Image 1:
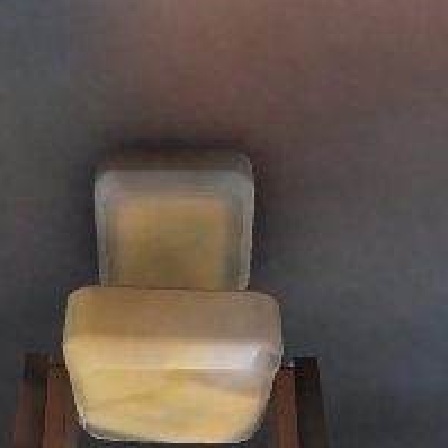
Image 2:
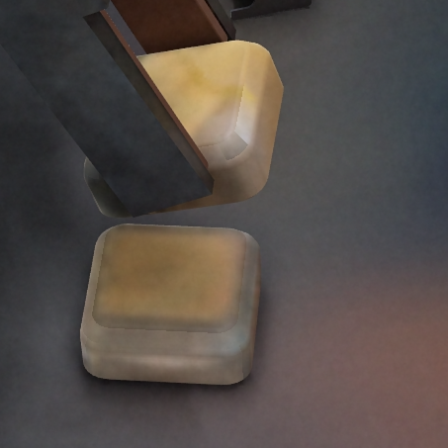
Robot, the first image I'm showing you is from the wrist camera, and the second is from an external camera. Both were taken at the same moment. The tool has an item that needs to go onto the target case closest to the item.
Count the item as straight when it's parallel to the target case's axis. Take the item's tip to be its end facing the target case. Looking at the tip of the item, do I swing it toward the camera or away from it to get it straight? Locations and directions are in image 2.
Away

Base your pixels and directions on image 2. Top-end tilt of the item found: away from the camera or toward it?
The top end is tilted 2.8° away from the camera.

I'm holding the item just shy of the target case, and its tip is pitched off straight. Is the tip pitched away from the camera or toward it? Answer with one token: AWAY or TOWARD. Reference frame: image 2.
TOWARD

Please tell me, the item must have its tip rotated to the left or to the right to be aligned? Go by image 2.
To the left.

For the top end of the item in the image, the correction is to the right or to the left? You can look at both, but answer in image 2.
right

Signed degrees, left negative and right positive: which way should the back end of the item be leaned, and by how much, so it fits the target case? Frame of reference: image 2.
+15.7°

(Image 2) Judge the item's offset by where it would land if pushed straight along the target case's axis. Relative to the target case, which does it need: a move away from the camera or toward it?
away

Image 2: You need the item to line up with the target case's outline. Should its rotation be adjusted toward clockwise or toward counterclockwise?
It should be adjusted toward counterclockwise.

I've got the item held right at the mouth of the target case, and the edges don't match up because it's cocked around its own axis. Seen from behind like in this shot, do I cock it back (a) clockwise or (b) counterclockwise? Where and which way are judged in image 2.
b

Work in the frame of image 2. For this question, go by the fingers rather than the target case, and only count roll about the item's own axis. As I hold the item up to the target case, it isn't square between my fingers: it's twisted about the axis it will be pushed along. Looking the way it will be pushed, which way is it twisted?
Clockwise

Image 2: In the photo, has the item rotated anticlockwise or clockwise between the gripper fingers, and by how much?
It has rotated 1.9° clockwise between the fingers.

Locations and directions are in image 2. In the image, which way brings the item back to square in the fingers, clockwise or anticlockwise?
anticlockwise

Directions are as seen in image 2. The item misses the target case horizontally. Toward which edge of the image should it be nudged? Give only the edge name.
left

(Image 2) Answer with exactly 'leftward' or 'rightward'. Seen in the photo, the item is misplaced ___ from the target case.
rightward

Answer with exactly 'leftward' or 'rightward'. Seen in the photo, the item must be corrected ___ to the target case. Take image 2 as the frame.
leftward
